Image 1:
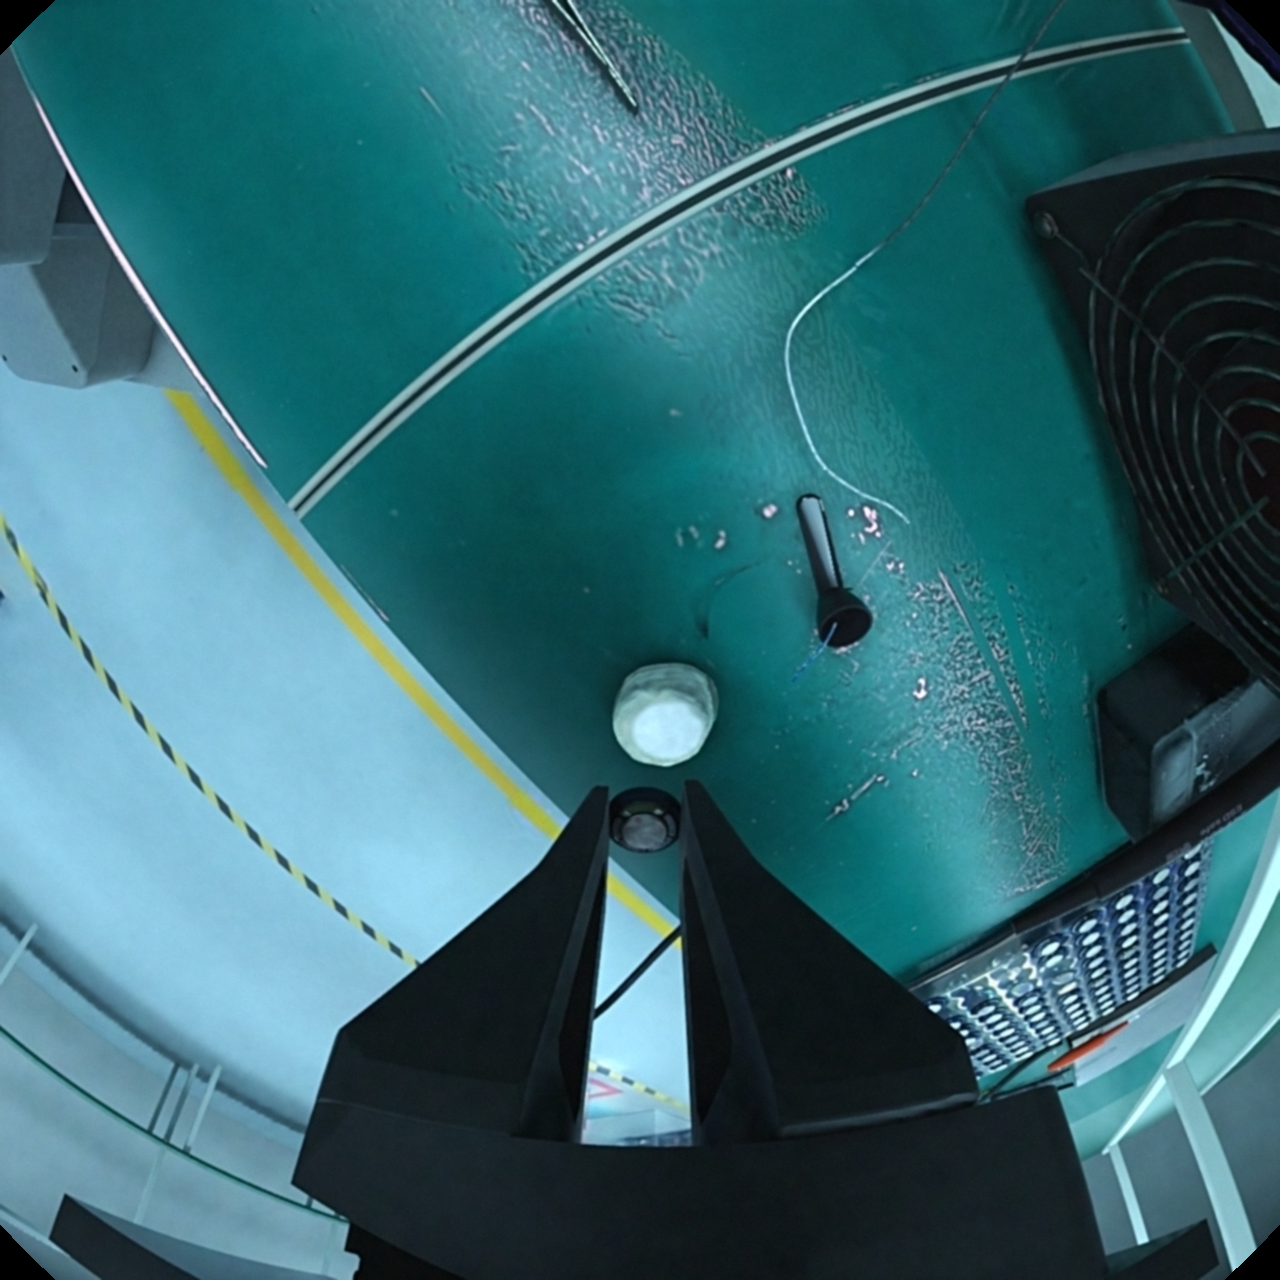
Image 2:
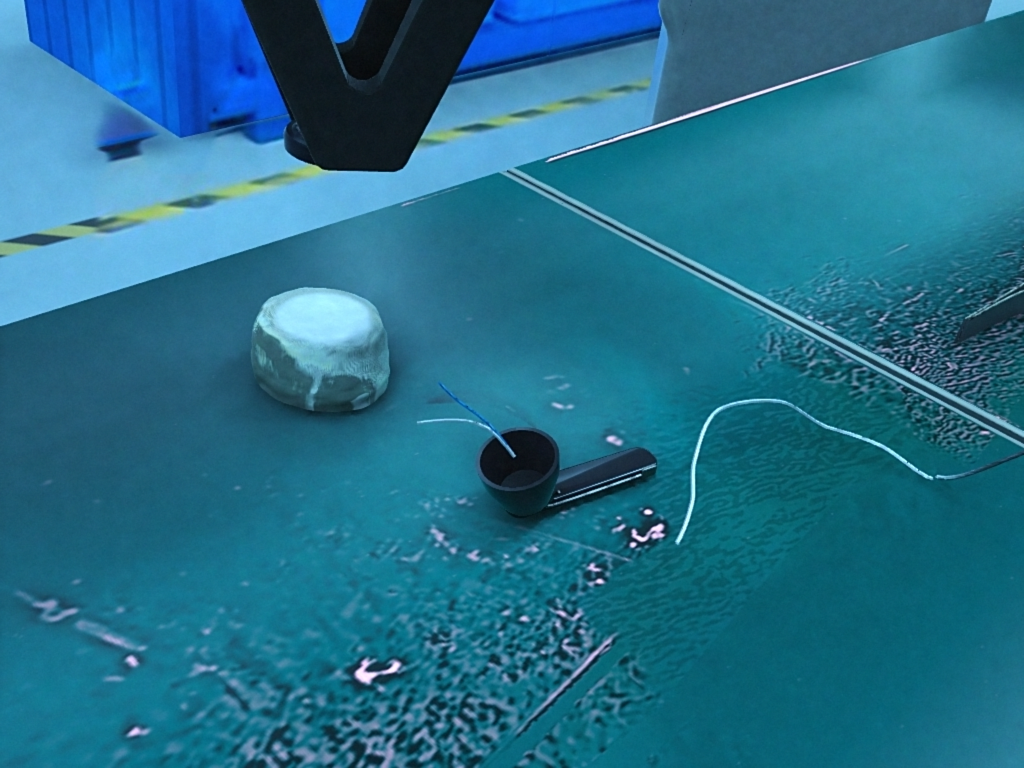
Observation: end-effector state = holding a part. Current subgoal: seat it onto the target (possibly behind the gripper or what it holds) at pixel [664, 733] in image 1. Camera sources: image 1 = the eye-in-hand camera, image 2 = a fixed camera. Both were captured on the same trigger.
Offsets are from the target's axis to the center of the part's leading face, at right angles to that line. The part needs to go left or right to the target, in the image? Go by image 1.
Right
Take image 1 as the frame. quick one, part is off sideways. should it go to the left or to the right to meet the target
to the right
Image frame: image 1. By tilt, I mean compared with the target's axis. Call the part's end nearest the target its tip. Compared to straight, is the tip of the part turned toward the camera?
No
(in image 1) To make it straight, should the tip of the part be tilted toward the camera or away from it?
The tip should be tilted 3° toward the camera.
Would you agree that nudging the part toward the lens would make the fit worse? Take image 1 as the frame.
Yes
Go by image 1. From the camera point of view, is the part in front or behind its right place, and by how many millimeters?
In front, 1.8 mm
